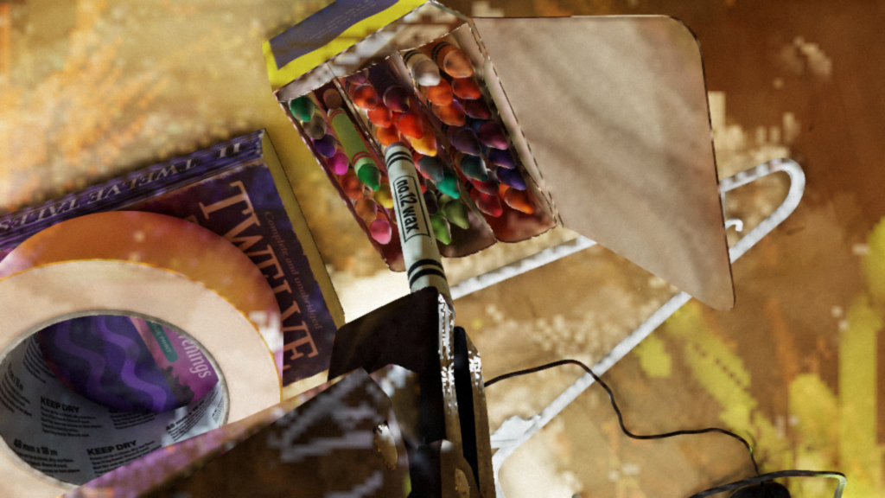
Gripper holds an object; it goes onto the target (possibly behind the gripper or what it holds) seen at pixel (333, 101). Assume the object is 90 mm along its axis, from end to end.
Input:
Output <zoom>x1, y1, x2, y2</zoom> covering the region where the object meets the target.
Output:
<zoom>270, 10, 480, 220</zoom>
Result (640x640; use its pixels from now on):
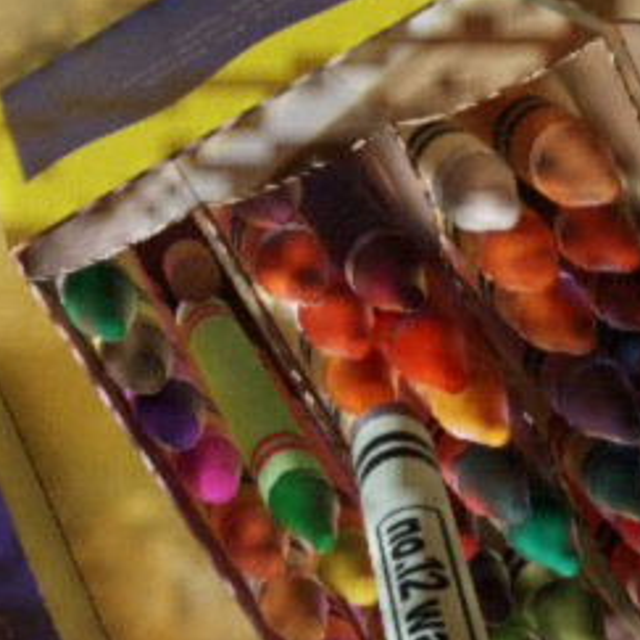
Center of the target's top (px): (195,278)
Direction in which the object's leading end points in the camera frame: [-0.15, -0.51, 0.84]
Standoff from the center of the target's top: 97 mm
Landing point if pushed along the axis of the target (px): (231,211)
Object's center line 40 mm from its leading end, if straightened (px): (501,597)
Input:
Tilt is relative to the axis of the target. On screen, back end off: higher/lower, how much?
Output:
Lower, 3°
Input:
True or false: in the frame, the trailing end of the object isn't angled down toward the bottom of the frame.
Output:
False
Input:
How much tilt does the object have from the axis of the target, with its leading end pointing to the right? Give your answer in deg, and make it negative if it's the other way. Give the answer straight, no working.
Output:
8
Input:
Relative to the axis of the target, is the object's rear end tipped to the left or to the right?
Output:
Left
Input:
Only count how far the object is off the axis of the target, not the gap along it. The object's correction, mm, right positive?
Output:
-6 mm
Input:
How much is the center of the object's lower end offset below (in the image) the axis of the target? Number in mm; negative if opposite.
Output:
-9
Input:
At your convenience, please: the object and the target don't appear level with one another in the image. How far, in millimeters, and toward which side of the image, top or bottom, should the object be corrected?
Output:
Toward the bottom, 9 mm
